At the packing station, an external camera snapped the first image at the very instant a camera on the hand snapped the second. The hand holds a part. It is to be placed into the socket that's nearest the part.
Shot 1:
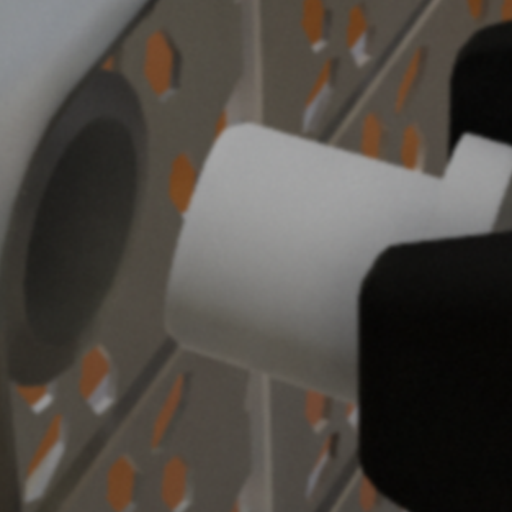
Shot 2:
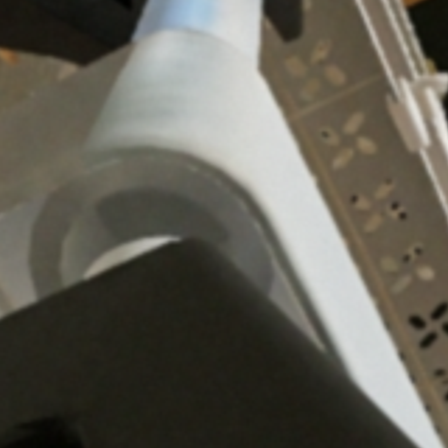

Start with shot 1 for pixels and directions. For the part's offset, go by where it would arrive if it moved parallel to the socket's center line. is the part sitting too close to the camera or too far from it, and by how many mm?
too close to the camera, 2.1 mm
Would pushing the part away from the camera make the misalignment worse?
No
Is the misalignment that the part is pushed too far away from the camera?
No
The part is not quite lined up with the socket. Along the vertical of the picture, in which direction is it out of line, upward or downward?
Upward
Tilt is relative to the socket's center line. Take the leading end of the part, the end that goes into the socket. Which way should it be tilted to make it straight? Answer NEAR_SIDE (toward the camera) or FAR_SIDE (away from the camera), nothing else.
FAR_SIDE
